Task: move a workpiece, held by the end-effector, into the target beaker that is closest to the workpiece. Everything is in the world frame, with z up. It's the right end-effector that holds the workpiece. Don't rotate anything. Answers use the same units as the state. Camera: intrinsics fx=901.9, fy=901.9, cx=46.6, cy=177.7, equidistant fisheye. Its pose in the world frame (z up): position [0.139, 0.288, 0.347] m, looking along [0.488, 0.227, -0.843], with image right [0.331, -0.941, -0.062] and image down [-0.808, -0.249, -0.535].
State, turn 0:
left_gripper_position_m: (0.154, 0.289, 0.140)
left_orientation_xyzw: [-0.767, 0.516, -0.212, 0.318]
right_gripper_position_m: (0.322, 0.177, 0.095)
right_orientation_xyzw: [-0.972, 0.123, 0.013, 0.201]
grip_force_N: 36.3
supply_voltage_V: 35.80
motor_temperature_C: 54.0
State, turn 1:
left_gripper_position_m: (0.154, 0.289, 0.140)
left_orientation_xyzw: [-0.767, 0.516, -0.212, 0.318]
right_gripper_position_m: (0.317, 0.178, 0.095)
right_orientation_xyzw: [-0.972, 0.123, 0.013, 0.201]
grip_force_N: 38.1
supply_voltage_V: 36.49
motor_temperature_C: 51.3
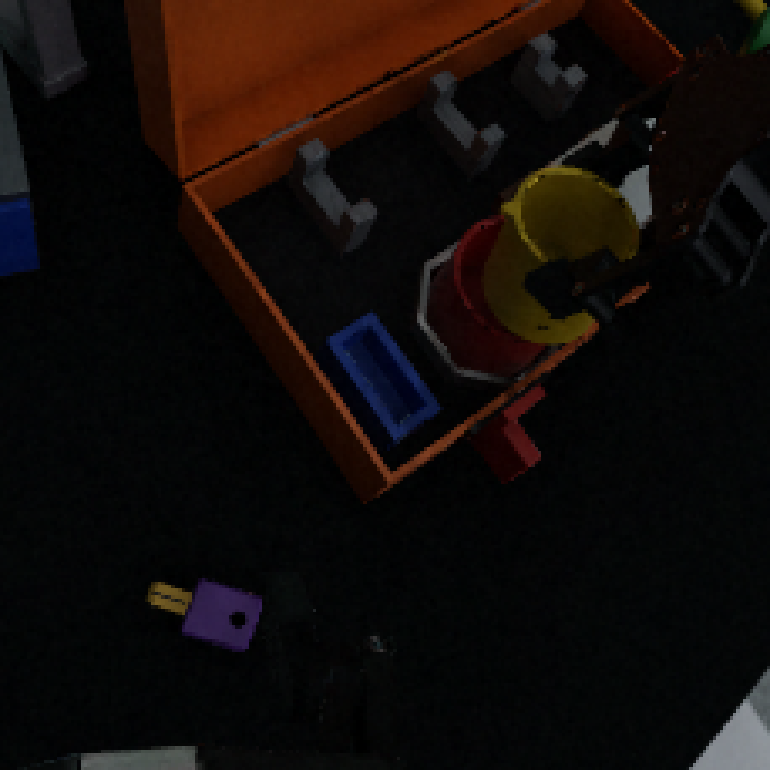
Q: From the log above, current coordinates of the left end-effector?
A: (0.154, 0.289, 0.140)
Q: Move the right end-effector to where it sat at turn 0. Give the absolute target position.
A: (0.322, 0.177, 0.095)
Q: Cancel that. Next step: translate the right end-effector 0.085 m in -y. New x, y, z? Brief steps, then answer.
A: Now at (0.317, 0.178, 0.095)
Move by (0.000, -0.085, 0.000)
x: 0.317 + 0.000 = 0.317
y: 0.178 - 0.085 = 0.093
z: 0.095 + 0.000 = 0.095
Answer: (0.317, 0.093, 0.095)
